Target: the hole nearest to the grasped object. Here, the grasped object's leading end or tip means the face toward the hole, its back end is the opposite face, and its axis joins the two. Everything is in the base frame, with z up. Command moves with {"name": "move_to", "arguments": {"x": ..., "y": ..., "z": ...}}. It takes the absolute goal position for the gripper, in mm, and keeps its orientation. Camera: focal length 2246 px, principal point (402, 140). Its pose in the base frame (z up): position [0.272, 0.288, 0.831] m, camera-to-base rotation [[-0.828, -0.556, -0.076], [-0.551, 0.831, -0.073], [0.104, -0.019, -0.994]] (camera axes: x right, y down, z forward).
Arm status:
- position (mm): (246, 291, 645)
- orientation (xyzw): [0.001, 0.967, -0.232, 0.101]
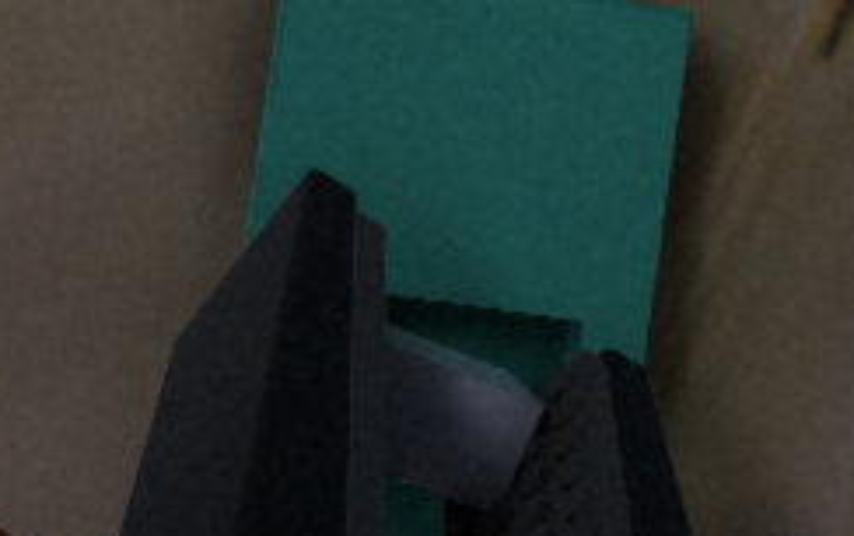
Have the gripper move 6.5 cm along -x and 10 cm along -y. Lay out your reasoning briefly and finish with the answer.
Now at (246, 291, 645)
Move by (-65, -100, 0)
x: 246 - 65 = 181
y: 291 - 100 = 191
z: 645 + 0 = 645
=> {"name": "move_to", "arguments": {"x": 181, "y": 191, "z": 645}}
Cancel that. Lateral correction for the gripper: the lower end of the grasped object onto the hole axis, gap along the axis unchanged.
{"name": "move_to", "arguments": {"x": 237, "y": 285, "z": 645}}
